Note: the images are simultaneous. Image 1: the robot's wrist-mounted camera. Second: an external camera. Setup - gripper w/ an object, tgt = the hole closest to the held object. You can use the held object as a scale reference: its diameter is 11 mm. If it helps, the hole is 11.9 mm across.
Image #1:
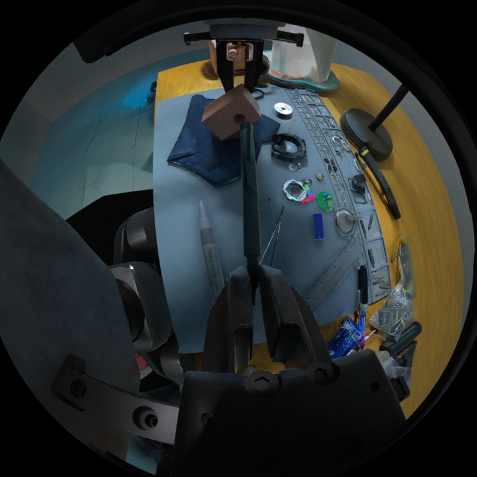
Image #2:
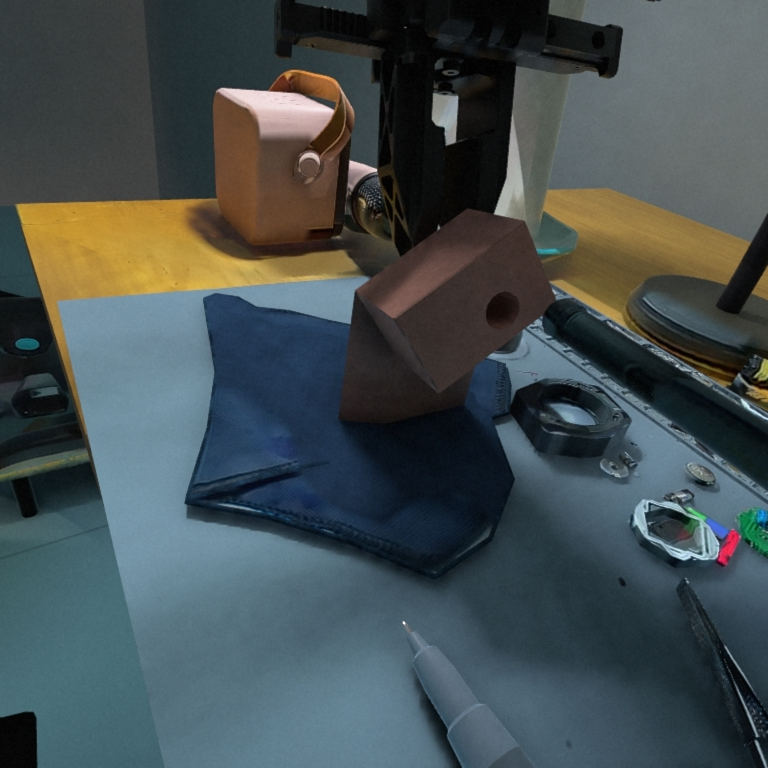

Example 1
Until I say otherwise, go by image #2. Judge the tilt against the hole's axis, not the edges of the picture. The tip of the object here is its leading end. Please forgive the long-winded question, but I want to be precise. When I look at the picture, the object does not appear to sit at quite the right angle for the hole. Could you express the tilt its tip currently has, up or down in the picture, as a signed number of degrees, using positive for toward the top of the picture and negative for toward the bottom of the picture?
+7°
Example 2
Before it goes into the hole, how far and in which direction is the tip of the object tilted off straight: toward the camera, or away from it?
3° toward the camera
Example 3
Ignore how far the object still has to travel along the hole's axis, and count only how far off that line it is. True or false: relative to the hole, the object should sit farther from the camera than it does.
False
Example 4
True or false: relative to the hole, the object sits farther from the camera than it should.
True
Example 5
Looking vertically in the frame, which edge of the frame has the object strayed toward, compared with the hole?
The top edge
